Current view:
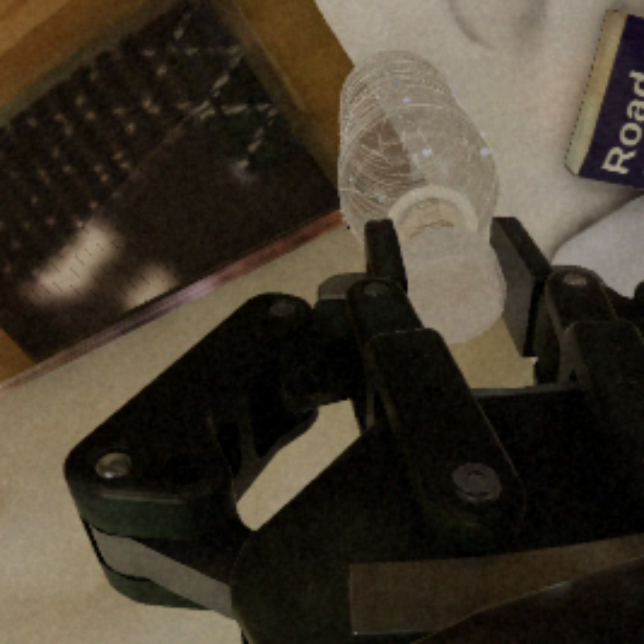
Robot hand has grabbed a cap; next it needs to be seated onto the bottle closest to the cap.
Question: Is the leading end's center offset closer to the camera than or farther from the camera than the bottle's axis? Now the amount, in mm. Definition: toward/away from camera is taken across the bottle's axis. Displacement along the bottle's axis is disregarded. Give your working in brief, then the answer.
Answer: Leading end at [443, 272], bottle at [436, 248]
Gap along the axis ≈ 34.1 mm
Pushed straight on, it lands at [428, 217]
Its miss has a component of 32.4 px closer to the camera
Scale that way ≈ 2.79 px/mm
Offset = 32.4 / 2.79 = 11.6 mm
Answer: 11.6 mm closer
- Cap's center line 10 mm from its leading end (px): [449, 295]
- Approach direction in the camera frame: [-0.01, -0.41, 0.91]
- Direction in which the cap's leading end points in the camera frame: [-0.02, -0.50, 0.87]
